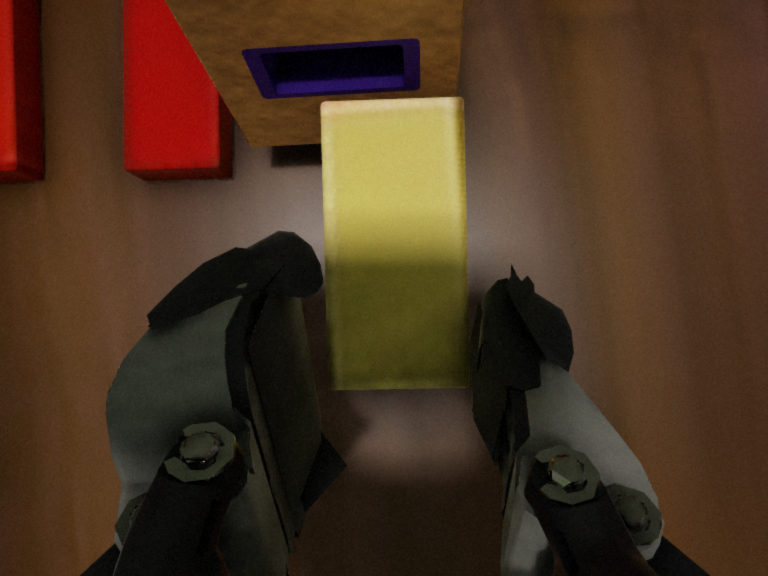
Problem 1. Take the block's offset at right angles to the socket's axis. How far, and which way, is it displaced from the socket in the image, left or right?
12.3 mm right
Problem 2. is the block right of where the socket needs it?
yes
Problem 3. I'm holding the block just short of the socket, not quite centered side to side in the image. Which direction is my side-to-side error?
Rightward.
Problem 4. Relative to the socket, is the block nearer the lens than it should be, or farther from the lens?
Nearer
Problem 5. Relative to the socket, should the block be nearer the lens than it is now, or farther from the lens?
Farther
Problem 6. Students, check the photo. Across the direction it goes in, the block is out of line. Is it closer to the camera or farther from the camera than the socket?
Closer
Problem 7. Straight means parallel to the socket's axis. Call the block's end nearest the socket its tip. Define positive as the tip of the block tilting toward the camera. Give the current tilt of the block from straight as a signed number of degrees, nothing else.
16
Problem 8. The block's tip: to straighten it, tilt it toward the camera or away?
Away, by 16°.
